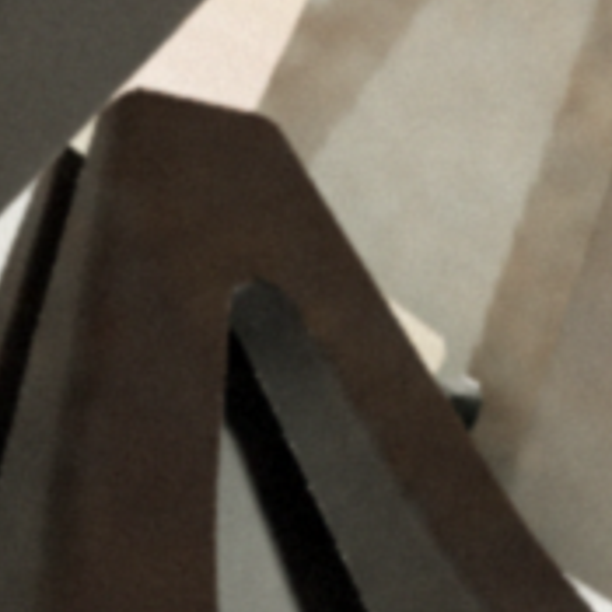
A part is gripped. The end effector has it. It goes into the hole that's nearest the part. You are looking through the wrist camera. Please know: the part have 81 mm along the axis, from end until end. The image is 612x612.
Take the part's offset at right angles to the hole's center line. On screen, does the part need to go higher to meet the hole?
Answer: No

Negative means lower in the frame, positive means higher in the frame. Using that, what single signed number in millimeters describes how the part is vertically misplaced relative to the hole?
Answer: +2 mm

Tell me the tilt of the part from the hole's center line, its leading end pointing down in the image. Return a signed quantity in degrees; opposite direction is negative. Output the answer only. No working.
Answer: 1

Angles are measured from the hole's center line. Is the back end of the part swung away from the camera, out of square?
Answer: Yes

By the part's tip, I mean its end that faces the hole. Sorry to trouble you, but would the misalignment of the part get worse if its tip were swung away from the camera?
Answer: No
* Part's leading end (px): [424, 363]
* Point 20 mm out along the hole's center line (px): [279, 299]
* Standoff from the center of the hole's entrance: 5 mm
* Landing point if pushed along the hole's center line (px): [463, 390]
